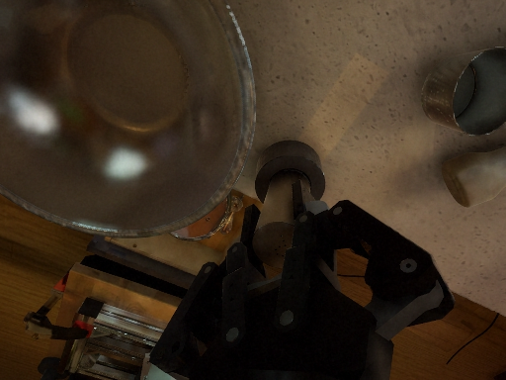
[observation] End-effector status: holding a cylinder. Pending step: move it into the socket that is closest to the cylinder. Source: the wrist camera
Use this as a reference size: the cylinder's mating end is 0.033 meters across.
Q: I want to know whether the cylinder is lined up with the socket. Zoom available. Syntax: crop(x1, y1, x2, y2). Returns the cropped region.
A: crop(190, 100, 380, 290)
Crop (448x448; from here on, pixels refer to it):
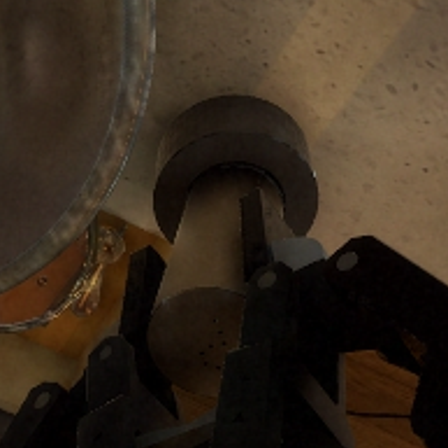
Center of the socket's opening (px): [235, 204]
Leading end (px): [234, 208]
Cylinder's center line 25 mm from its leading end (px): [229, 242]
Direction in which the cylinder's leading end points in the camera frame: [0.17, -0.41, 0.89]
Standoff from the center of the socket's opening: 5 mm
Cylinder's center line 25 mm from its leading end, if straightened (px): [237, 252]
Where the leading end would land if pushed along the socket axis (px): [234, 201]

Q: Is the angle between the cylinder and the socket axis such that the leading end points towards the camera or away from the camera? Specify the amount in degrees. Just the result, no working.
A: 9.2 degrees away

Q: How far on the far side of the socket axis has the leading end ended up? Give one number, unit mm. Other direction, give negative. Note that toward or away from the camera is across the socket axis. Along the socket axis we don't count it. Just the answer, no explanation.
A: -2

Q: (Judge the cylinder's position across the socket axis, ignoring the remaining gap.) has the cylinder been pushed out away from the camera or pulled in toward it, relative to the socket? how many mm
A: pulled in toward the camera, 2 mm

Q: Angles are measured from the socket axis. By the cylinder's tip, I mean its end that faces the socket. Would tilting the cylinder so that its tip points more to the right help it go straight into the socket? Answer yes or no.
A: no
